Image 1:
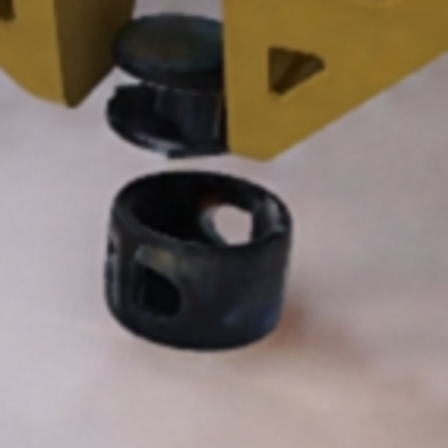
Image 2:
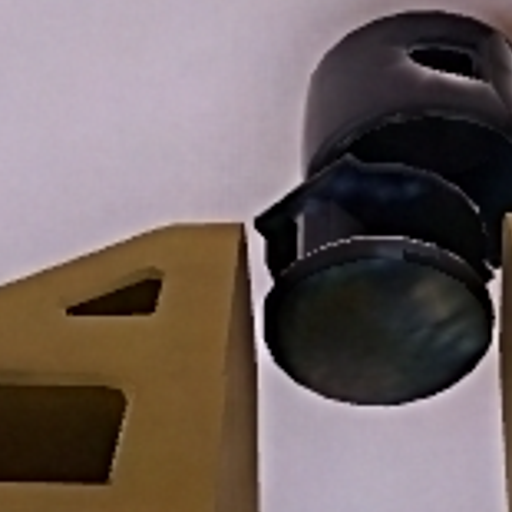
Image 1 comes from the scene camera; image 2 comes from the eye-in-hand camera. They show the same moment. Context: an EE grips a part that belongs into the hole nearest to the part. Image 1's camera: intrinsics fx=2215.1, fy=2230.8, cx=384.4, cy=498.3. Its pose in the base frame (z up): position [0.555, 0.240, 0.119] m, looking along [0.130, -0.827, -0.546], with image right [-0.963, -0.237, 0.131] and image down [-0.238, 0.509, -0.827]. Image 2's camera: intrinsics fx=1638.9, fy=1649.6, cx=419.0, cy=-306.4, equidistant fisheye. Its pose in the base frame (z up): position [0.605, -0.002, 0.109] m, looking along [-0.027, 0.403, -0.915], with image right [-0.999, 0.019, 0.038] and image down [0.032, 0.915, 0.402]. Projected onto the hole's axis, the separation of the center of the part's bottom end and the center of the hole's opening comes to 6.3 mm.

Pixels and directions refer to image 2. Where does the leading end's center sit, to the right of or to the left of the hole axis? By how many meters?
0.0035 m left
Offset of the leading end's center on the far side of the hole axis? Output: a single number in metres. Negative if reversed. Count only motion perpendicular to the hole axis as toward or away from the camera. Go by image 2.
-0.0024
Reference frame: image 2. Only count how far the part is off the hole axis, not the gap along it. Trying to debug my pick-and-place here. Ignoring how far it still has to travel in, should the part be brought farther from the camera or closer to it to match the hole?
Farther
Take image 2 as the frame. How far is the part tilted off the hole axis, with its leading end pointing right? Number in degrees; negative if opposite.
0
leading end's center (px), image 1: (180, 124)
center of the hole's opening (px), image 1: (203, 208)
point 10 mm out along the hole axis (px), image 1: (212, 103)
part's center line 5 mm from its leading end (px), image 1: (184, 71)
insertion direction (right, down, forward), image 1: [-0.13, 0.83, 0.55]
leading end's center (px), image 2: (375, 242)
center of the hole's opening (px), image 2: (430, 200)
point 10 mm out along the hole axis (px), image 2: (437, 311)
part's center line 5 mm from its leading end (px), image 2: (377, 302)
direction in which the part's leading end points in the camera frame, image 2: [-0.05, -0.42, 0.90]
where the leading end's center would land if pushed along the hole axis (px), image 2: (373, 174)
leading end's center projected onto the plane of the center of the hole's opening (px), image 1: (174, 188)
